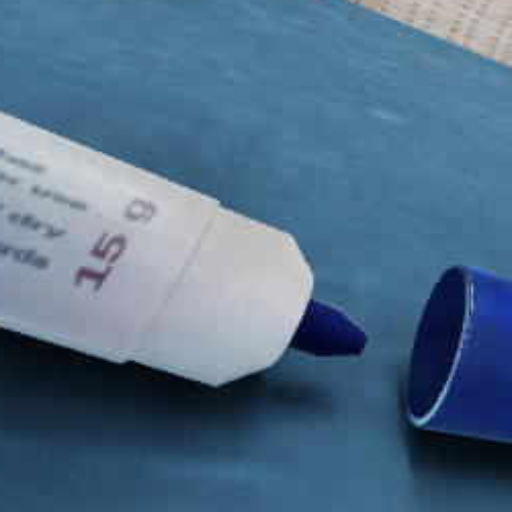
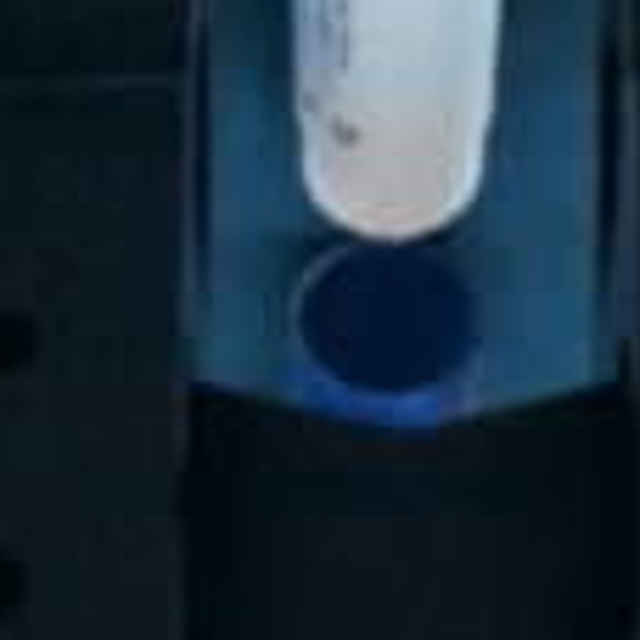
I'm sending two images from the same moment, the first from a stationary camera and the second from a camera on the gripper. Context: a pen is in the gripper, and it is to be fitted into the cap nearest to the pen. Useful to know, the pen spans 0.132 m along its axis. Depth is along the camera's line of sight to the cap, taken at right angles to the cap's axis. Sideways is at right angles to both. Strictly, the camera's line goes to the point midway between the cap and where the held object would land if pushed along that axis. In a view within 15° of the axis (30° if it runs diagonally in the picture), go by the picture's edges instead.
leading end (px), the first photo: (362, 344)
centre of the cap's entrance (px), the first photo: (436, 338)
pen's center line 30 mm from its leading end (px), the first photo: (67, 238)
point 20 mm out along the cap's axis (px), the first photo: (253, 293)
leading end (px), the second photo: (390, 237)
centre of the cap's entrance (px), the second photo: (386, 317)
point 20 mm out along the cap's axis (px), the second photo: (391, 166)
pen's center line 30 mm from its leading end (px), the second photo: (396, 29)
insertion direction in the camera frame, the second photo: [-0.09, 0.69, 0.72]
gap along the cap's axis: 7.5 mm
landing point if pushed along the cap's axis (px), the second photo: (388, 291)
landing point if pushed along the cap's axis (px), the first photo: (426, 359)
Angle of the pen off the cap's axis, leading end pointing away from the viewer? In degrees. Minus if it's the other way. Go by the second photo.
6
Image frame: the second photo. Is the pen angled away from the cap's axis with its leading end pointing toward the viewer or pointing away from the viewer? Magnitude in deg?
away, 6°
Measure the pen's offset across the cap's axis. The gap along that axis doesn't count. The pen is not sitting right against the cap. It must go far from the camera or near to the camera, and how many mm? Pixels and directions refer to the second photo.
Near to the camera, by 2.4 mm.
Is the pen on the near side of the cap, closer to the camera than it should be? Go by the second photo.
No
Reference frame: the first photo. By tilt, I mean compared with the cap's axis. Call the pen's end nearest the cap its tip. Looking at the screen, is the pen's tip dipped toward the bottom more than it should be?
Yes
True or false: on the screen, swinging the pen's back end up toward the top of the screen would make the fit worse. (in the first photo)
True
